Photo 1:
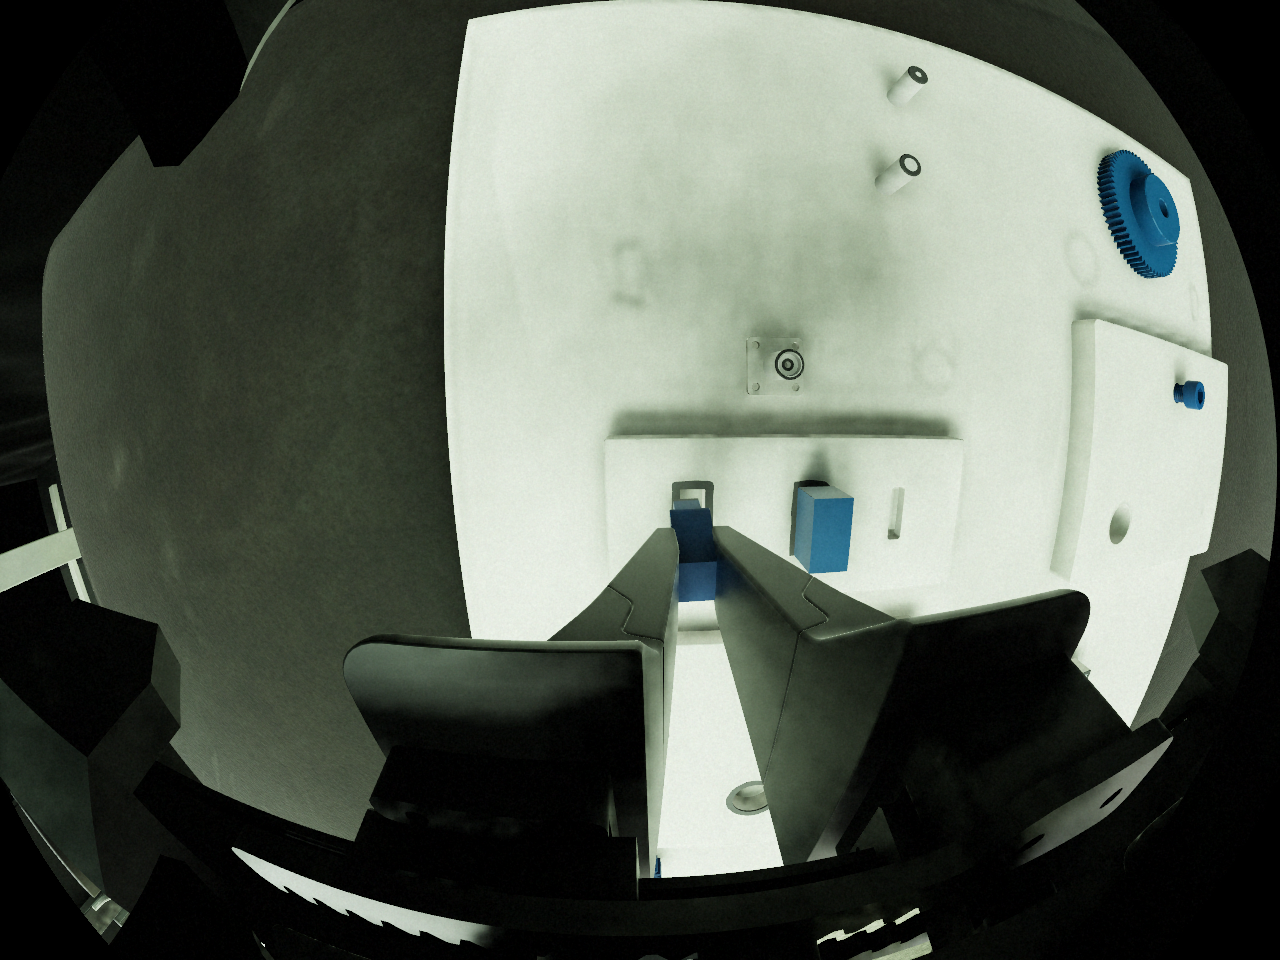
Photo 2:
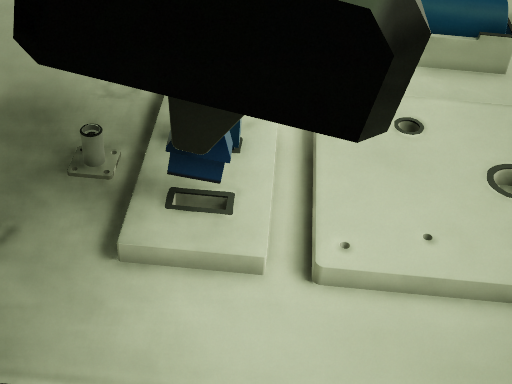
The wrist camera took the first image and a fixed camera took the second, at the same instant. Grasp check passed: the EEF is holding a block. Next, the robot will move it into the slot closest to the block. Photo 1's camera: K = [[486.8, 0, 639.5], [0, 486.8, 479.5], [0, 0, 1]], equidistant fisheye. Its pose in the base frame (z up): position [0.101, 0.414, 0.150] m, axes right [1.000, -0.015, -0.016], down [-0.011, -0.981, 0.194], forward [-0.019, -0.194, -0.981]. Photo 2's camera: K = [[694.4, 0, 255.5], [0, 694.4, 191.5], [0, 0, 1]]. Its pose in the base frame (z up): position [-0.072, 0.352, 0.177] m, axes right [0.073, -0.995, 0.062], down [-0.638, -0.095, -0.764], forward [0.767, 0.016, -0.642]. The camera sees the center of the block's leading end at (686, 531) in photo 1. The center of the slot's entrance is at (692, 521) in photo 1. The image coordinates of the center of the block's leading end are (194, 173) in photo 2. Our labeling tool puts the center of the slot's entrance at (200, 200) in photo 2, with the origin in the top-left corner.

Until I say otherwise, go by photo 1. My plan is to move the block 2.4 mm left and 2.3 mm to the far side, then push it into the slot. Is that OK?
No. That move goes the wrong way. Tilt the block's rear end 8° to the near side, pivoting on its leading end. Move the block 2.4 mm right and 2.3 mm to the far side. Then slide it straight in.
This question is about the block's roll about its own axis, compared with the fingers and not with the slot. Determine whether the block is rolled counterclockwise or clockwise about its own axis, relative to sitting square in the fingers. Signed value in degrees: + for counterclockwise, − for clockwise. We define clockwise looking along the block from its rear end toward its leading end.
+1
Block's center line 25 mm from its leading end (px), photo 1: (696, 580)
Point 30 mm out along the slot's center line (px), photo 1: (703, 557)
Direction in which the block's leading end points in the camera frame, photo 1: [0.00, -0.33, 0.95]
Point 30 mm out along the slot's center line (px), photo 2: (201, 131)
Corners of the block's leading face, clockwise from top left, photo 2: (169, 162), (221, 172), (220, 184), (166, 174)
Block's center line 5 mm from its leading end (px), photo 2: (196, 161)
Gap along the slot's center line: 14.6 mm
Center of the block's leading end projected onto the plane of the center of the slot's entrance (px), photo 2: (194, 205)
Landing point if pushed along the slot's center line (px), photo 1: (682, 516)
